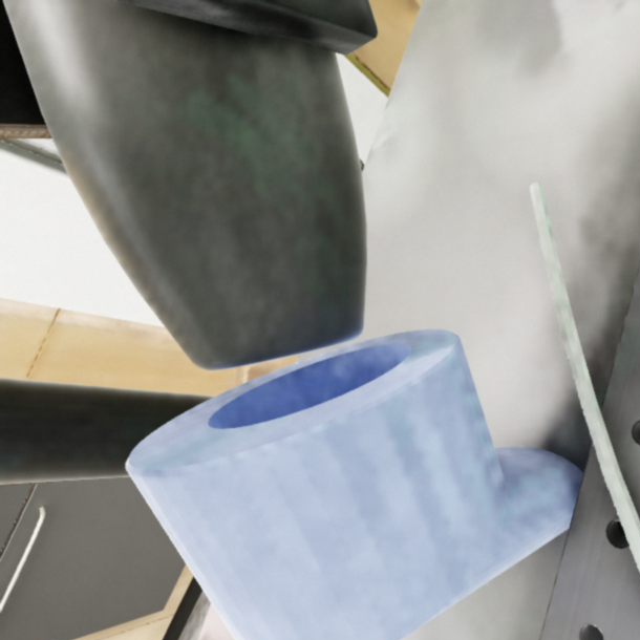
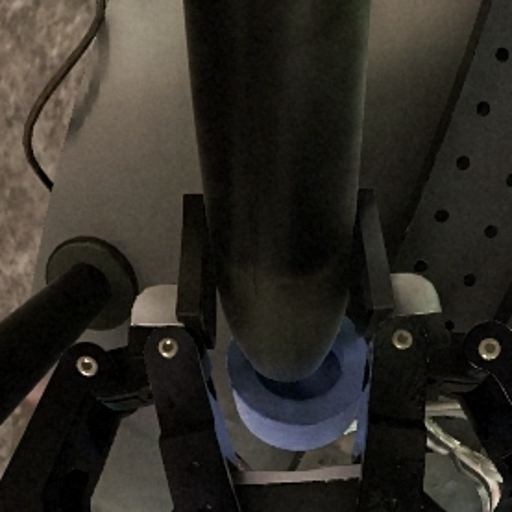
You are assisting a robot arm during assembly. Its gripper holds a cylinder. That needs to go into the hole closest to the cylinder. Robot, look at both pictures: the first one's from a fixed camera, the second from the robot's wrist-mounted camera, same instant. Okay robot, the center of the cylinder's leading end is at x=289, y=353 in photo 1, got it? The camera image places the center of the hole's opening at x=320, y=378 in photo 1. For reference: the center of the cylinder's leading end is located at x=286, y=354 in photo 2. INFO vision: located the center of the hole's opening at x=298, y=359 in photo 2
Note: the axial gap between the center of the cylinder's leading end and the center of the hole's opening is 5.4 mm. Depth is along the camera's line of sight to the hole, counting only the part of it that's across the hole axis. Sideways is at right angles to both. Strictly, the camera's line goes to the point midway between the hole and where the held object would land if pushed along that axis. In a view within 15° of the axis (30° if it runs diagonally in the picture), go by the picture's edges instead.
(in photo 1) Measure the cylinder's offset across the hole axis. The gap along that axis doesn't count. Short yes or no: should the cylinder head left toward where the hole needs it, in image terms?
No
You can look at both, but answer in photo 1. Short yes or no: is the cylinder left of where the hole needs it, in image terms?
Yes
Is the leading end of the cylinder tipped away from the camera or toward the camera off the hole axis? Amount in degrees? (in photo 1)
6° toward
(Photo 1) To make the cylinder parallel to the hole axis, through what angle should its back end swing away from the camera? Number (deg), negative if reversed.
-6
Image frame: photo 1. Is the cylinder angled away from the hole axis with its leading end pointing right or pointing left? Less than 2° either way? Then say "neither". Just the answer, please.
left
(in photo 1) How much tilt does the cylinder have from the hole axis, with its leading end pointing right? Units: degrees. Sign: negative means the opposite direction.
-7
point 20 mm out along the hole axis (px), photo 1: x=272, y=268
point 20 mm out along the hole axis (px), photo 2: x=298, y=334
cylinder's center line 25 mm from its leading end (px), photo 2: x=284, y=309
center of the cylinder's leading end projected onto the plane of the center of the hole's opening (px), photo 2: x=286, y=360
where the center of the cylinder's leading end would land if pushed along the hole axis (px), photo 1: x=302, y=381
